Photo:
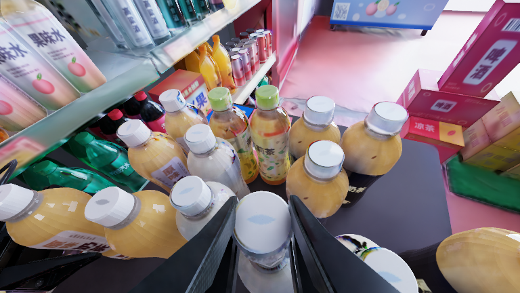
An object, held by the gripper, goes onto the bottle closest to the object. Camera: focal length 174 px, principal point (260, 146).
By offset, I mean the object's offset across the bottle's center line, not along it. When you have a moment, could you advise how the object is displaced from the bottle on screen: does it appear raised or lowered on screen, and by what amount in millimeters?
Raised, 1 mm
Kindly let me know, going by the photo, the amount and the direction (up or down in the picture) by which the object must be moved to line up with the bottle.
Down, 1 mm
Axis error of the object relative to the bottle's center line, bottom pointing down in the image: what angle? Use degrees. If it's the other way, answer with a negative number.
3
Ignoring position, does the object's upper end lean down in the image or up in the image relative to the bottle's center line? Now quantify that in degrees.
3 degrees up
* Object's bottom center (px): (263, 230)
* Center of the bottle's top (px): (267, 243)
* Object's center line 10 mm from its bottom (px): (262, 224)
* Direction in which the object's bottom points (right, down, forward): [0.07, 0.65, 0.76]
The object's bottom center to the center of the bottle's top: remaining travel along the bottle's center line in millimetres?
Hard to tell when looking along the axis: about 24 to 39 mm. A side view would settle it.
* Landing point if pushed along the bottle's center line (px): (266, 240)
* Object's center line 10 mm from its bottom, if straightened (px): (262, 225)
